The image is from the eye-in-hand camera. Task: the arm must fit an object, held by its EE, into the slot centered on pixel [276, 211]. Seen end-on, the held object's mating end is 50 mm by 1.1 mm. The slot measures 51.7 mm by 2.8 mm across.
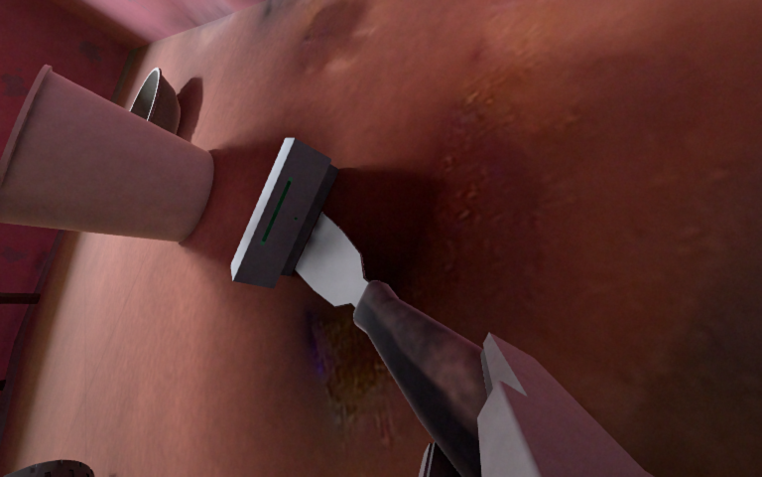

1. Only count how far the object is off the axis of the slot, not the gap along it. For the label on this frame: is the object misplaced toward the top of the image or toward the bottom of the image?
Bottom

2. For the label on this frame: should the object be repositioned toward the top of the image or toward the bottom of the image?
Top

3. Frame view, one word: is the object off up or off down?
down

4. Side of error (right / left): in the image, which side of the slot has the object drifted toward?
Right
